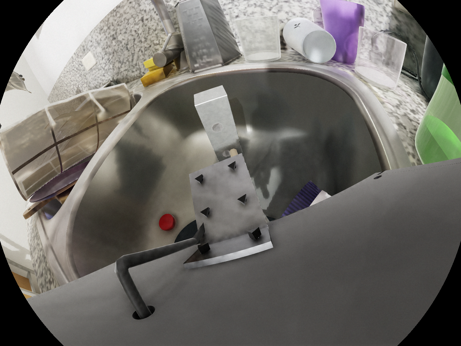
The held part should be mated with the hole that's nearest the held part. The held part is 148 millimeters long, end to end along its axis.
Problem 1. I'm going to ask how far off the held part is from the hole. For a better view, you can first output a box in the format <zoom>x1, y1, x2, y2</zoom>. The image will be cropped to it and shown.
<zoom>180, 90, 280, 190</zoom>
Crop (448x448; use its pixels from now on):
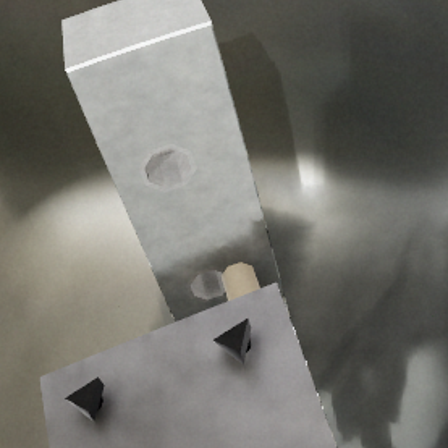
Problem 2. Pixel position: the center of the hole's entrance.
[210, 285]
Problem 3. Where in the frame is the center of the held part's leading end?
[238, 275]
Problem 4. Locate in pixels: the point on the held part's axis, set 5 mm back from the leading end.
[241, 286]
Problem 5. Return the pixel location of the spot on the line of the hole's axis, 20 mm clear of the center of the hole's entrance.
[222, 329]
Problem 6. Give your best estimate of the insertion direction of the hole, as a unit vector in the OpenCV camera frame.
[-0.20, -0.76, 0.62]
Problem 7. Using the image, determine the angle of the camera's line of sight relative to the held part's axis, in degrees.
44
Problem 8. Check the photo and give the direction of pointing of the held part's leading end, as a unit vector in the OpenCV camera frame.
[-0.20, -0.75, 0.63]
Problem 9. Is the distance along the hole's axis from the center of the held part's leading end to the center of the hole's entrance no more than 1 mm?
no
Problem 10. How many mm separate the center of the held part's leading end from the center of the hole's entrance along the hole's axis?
9 mm
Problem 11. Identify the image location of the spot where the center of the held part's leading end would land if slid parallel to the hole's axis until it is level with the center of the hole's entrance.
[232, 256]
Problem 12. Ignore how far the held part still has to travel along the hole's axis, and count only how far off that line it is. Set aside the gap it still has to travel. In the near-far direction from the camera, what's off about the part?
It's too near the camera.
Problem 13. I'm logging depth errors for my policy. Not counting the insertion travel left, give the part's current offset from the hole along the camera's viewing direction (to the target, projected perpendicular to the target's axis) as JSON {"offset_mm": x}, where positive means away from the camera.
{"offset_mm": -9}
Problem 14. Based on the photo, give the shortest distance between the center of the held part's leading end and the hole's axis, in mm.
13
